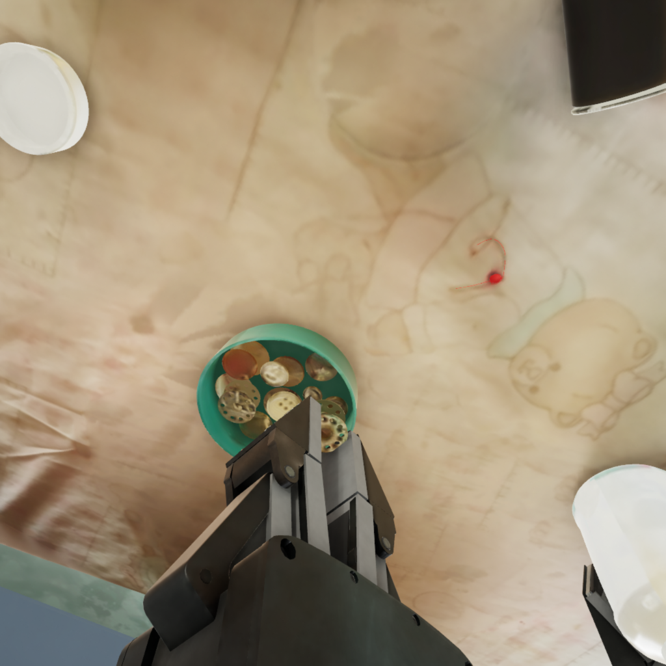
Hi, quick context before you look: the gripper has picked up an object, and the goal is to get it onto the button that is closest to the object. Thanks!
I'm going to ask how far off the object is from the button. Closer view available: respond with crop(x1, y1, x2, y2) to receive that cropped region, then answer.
crop(290, 350, 410, 470)
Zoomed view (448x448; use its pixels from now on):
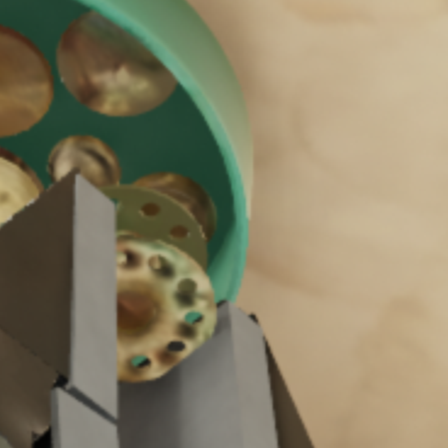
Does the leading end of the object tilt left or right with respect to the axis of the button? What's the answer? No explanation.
left
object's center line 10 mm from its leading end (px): (124, 306)
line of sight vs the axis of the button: 31 degrees
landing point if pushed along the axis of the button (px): (157, 87)
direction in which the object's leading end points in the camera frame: [-0.03, -0.44, 0.90]
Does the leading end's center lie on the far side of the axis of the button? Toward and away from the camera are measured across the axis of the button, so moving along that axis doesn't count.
yes
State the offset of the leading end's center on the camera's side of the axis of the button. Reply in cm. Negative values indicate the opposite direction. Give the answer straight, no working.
-0.21
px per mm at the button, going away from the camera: 6.1
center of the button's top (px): (117, 65)
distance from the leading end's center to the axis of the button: 0.66 cm
